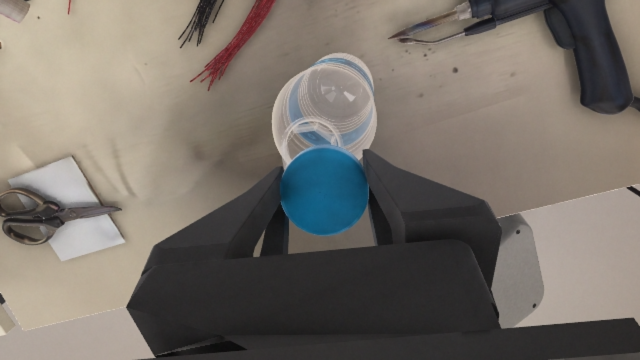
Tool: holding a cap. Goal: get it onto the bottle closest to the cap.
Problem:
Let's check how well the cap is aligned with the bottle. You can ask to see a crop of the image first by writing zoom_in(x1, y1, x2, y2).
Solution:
zoom_in(240, 80, 410, 250)
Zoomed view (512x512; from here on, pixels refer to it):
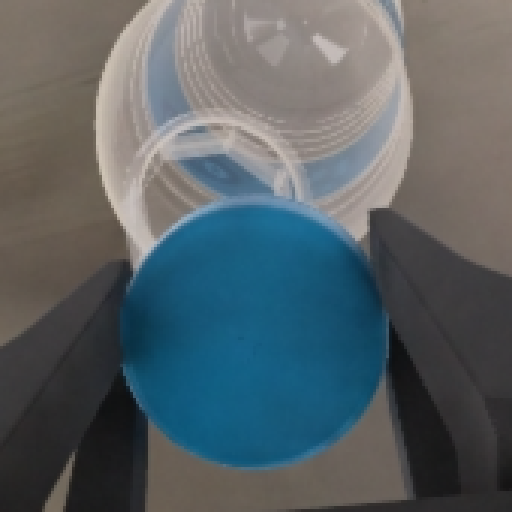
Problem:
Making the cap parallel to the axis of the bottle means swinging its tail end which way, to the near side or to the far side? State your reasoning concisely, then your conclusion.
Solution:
Leading end at [257, 320]
10 mm back along its center line: [253, 335]
If it were straight, that would be at [249, 350]
The difference has a component of 15.2 px to the near side
At about 7.56 px/mm, that's 15.2 / 7.56 = 2.0 mm
Its tail end leans asin(2.0 / 10) = 12° that way, so its leading end points to the far side
Answer: far side
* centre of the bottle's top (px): [206, 227]
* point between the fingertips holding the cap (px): [253, 275]
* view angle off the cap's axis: 11°
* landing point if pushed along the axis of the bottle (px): [278, 241]
